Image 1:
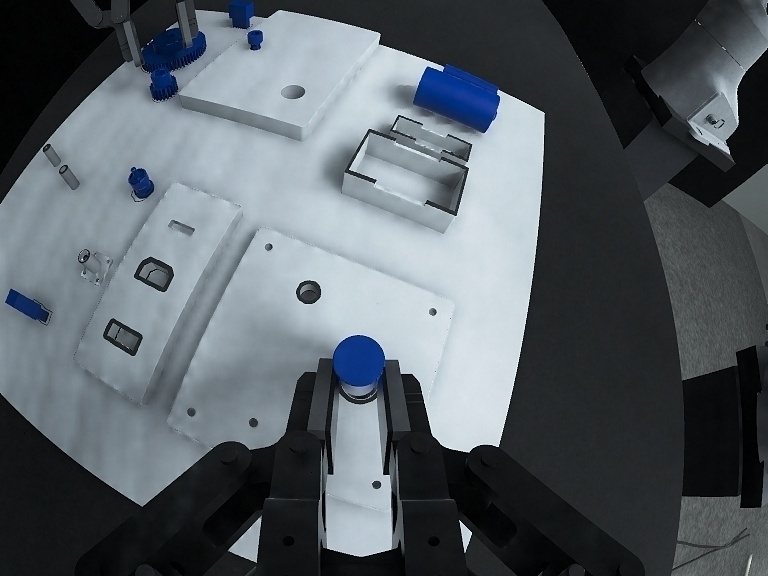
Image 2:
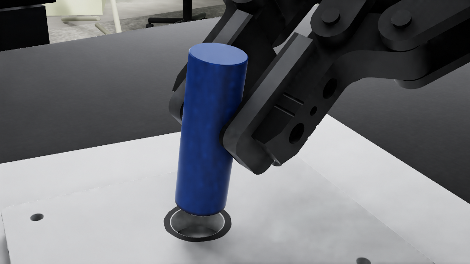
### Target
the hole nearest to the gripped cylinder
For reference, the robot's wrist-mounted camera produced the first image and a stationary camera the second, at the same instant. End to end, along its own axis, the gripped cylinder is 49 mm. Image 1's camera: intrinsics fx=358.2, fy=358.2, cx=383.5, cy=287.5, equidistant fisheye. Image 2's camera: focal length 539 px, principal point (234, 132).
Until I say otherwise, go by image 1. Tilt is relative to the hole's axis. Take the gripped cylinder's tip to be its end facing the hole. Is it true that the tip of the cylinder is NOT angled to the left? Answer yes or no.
yes

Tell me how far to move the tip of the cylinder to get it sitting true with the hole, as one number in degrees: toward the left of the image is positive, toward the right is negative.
7°

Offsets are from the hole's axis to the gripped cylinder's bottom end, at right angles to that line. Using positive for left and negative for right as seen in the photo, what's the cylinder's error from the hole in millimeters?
+1.9 mm

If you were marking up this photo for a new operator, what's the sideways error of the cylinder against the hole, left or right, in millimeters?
Left, 1.9 mm
